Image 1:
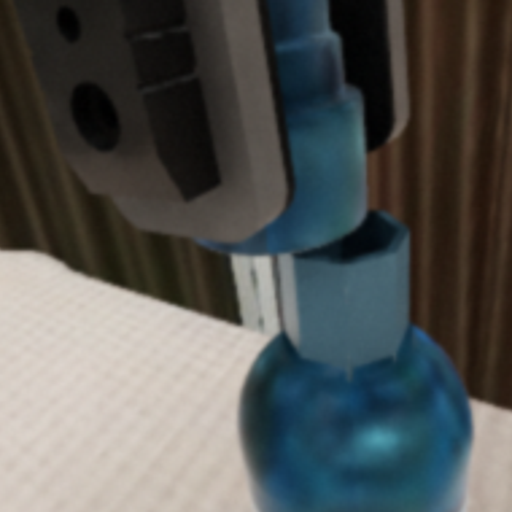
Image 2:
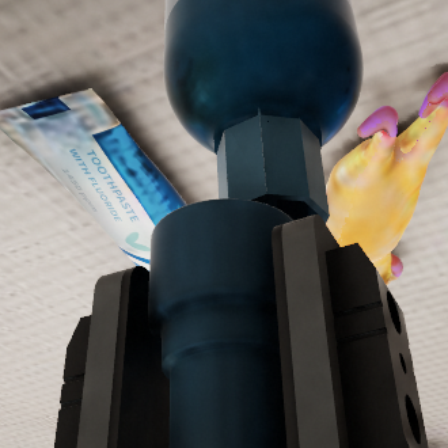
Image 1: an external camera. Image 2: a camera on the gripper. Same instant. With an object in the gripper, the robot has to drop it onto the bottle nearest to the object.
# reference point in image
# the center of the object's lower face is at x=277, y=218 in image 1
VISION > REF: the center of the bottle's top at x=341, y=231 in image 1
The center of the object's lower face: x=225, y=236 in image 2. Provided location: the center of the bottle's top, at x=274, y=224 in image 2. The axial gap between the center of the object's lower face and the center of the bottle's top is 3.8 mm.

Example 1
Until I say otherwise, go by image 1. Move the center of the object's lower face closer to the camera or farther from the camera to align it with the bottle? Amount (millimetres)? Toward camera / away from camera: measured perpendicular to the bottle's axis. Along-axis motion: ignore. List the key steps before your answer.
Image 1: leading end at x=277, y=218, bottle at x=341, y=231
Image 2: leading end at x=225, y=236, bottle at x=274, y=224
Let g be the gap along the axis, d the offset away from image 1's camera, and s the offset to the right in image 1
s ≈ -8.8 mm
In image 1 it looks 2.3 mm out along the axis: 0.9 g + 0.44 d + 0.03 s = 2.3
In image 2 it looks 1.3 mm out along the axis: 0.85 g - 0.42 d + 0.32 s = 1.3
Solving: g = 3.8 mm, d = -2.0 mm
Answer: Farther, 2.0 mm
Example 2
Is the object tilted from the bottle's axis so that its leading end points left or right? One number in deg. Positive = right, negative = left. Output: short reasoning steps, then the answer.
Leading end at x=277, y=218
10 mm back along its center line: x=270, y=149
If it were straight, that would be at x=269, y=149
The difference has a component of 0.9 px right
At about 7.59 px/mm, that's 0.9 / 7.59 = 0.1 mm
Its rear end leans asin(0.1 / 10) = 1° that way, so its leading end points left
Answer: -1
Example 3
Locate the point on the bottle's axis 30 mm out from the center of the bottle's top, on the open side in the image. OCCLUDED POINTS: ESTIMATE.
x=328, y=10
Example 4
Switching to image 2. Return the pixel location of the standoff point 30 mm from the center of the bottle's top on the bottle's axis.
x=287, y=390
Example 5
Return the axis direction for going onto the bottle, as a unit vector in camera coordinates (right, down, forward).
[-0.04, -0.83, 0.55]
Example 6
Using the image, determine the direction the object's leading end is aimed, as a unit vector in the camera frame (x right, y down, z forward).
[-0.06, -0.83, 0.56]
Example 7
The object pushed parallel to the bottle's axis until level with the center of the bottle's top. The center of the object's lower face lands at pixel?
x=224, y=216
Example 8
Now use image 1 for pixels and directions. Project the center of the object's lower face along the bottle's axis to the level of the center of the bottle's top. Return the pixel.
x=279, y=242
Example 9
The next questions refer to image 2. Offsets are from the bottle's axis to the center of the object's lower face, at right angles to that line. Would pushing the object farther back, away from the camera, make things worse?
No
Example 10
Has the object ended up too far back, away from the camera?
No
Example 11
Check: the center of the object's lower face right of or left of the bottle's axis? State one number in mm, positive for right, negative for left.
-8.4
